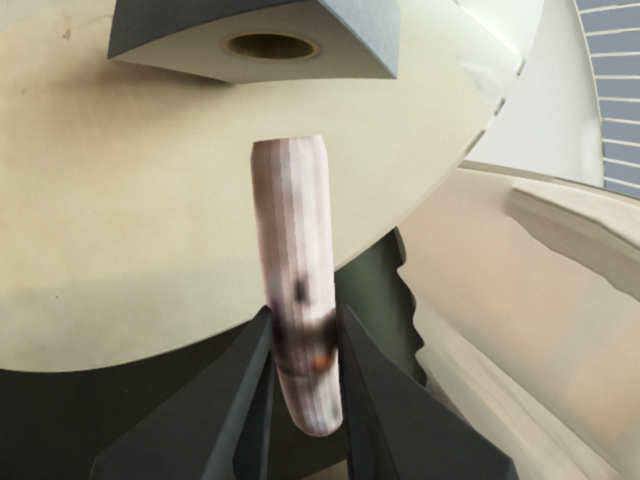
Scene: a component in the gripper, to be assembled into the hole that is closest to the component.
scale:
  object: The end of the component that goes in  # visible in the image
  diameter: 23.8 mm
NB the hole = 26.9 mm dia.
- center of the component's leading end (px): [287, 138]
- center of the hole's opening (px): [270, 47]
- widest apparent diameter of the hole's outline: 87 px
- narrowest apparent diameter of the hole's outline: 25 px
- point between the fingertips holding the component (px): [306, 318]
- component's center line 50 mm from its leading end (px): [302, 290]
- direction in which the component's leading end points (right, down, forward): [-0.08, -0.95, -0.29]
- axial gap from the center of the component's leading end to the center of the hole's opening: 28.7 mm
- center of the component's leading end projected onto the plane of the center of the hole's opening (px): [293, 47]
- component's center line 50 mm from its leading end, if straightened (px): [280, 291]
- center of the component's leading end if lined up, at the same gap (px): [263, 137]
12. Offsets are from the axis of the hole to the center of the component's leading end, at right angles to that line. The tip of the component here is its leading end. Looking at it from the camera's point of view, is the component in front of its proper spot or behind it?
front
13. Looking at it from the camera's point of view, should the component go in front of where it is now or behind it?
behind
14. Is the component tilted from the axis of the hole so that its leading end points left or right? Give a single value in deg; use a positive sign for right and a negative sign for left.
-9
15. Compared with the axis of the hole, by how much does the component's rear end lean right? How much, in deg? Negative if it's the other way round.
9
